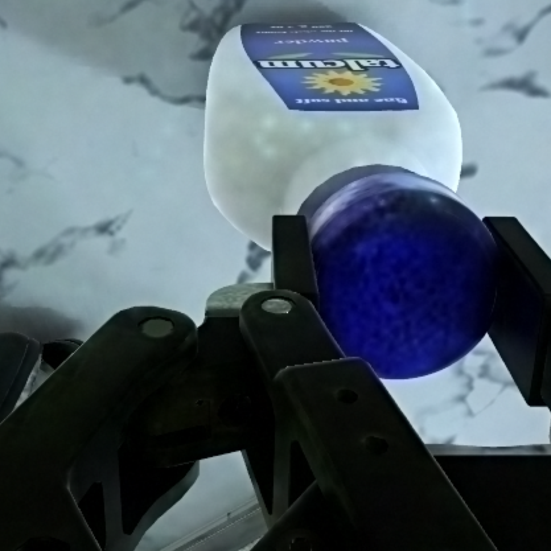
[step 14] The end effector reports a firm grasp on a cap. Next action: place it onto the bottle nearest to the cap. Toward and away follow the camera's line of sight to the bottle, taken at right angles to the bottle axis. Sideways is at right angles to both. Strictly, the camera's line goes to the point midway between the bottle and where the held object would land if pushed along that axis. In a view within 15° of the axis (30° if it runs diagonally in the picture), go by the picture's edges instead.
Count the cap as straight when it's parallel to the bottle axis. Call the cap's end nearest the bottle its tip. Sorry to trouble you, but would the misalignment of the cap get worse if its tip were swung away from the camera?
Yes

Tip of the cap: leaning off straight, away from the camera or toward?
Away

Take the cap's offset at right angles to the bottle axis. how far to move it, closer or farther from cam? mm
closer, 2.4 mm

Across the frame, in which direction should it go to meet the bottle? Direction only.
left
